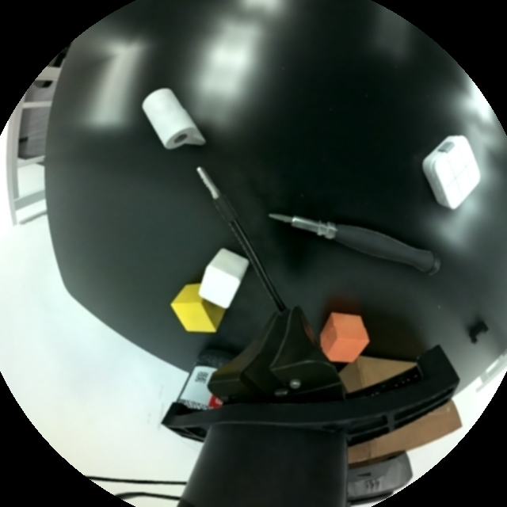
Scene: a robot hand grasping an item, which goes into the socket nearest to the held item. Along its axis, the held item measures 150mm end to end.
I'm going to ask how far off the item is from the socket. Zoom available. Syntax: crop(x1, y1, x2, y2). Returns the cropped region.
crop(140, 100, 260, 220)
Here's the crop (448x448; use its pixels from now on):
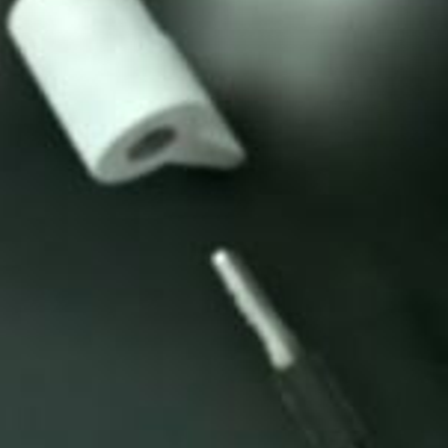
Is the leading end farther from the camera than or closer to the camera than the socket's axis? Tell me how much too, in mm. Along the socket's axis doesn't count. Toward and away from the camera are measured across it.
Closer, 1.8 mm
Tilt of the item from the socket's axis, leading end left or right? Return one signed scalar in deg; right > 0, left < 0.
0
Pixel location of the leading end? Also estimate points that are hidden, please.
(221, 254)
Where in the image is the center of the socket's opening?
(152, 143)
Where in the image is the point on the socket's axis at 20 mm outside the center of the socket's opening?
(213, 241)
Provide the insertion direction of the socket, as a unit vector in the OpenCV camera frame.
[-0.50, -0.81, -0.30]
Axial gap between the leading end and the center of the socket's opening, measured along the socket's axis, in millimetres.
22.8 mm
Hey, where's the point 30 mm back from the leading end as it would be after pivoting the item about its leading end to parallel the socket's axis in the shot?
(323, 418)
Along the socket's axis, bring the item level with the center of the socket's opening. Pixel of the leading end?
(151, 139)
